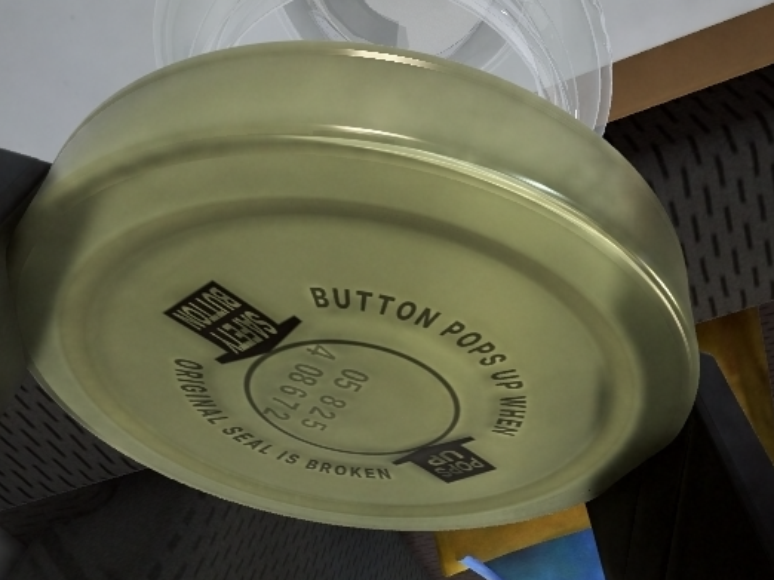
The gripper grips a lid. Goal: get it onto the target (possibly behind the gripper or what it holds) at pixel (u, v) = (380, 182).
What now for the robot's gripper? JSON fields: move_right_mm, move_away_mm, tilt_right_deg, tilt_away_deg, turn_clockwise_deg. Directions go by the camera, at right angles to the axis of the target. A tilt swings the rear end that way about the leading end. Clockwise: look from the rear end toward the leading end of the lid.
{"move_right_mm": -0.3, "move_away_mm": 0.4, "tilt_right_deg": 3, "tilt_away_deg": -16, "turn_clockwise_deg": 0}

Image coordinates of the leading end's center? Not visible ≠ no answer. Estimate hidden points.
(369, 324)

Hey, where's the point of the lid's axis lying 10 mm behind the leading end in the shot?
(356, 402)

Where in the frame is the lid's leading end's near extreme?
(390, 42)

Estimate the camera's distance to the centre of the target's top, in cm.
10.8 cm

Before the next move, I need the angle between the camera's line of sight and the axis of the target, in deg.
26°

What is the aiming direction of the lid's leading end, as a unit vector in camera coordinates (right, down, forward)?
[0.07, -0.81, 0.58]

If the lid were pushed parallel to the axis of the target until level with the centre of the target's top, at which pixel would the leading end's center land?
(382, 179)

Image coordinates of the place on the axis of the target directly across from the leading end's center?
(366, 327)
